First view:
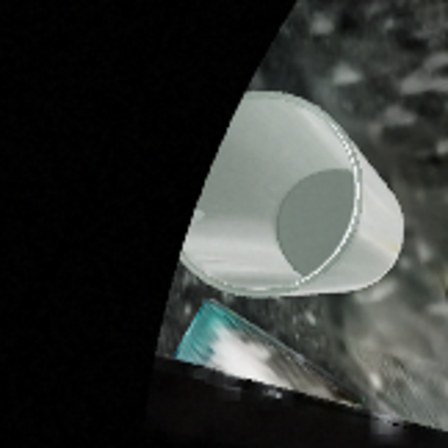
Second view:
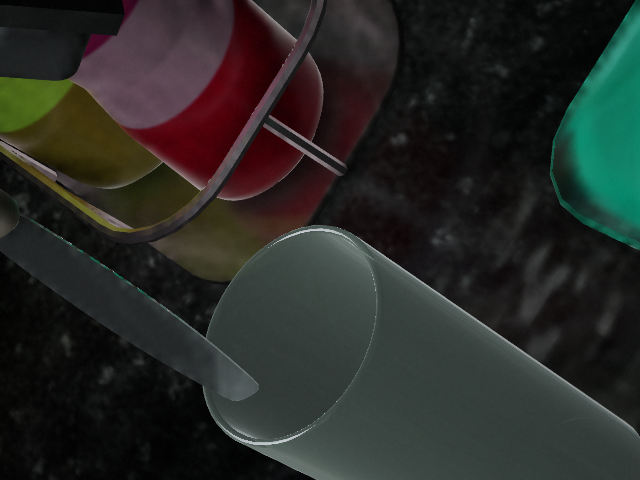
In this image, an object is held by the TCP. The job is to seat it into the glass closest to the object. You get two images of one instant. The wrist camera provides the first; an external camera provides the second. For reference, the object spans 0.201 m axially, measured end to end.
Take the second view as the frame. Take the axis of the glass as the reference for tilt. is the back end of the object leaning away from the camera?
no

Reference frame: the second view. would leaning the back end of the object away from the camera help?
yes

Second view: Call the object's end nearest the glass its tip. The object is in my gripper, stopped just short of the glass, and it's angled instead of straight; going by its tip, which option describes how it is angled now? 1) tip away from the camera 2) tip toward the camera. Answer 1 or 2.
1

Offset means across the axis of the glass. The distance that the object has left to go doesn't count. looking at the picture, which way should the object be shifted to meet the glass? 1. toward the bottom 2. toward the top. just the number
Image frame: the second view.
2

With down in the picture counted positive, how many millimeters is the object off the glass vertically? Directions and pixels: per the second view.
20.4 mm

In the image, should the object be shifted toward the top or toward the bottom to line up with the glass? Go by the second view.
Toward the top
